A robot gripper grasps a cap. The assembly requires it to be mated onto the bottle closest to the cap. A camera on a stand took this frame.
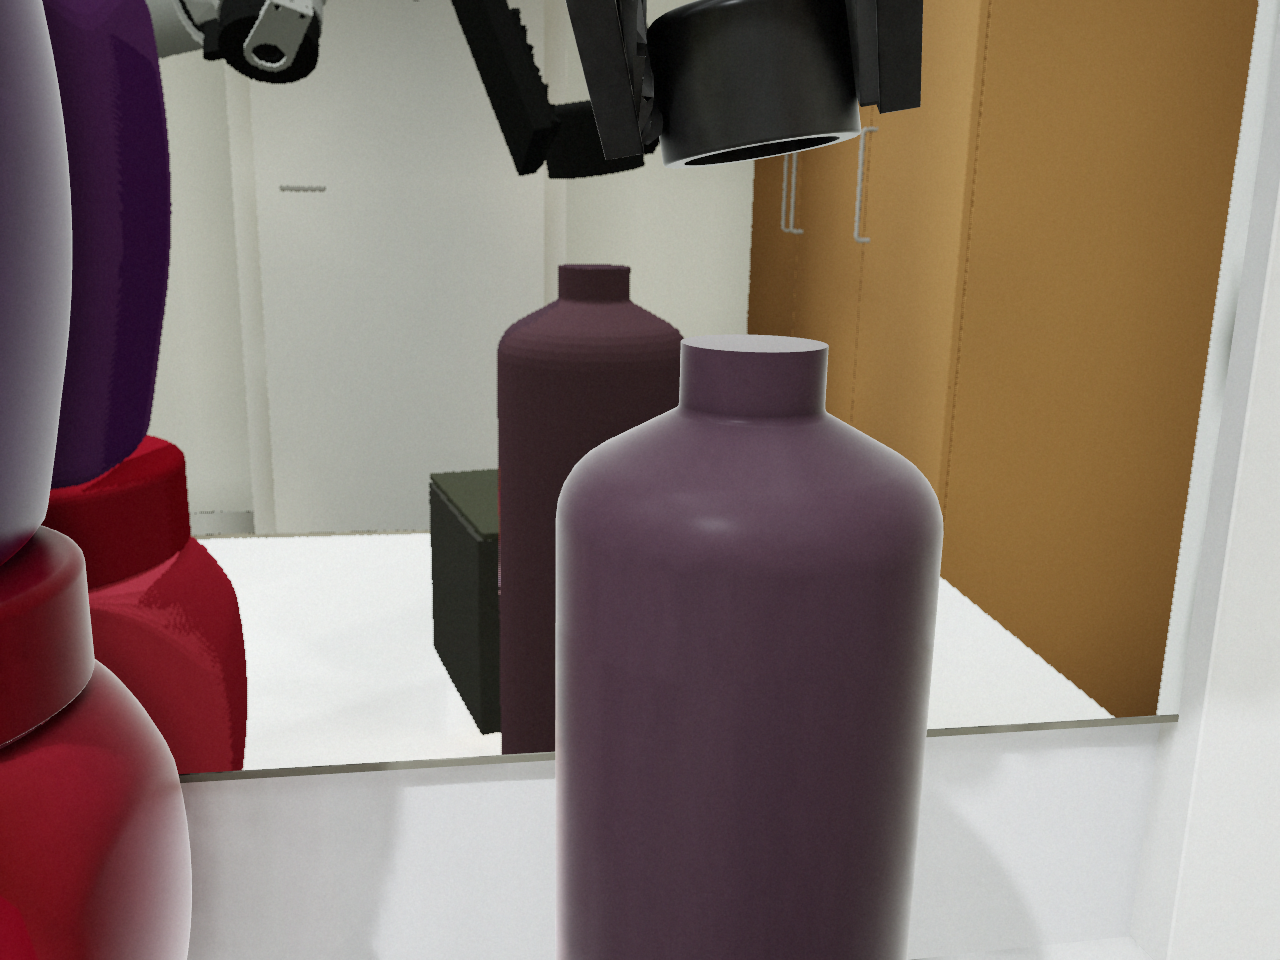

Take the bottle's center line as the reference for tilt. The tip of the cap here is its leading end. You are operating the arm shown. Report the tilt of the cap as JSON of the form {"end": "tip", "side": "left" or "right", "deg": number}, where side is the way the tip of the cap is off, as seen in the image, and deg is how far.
{"end": "tip", "side": "right", "deg": 10.1}

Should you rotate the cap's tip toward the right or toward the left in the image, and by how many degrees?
Toward the left, 10.1°

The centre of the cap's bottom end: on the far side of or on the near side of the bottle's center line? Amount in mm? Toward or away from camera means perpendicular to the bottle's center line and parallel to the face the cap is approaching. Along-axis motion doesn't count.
far side, 1.6 mm

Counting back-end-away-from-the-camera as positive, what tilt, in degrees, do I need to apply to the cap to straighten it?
-2.1 degrees

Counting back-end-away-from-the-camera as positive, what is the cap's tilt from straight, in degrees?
2.1 degrees
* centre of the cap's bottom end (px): x=761, y=151
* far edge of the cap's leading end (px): x=761, y=158
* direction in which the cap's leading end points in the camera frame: [0.15, 0.97, 0.18]
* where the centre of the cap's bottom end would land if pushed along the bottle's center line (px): x=753, y=341
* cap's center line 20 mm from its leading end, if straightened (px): x=766, y=27
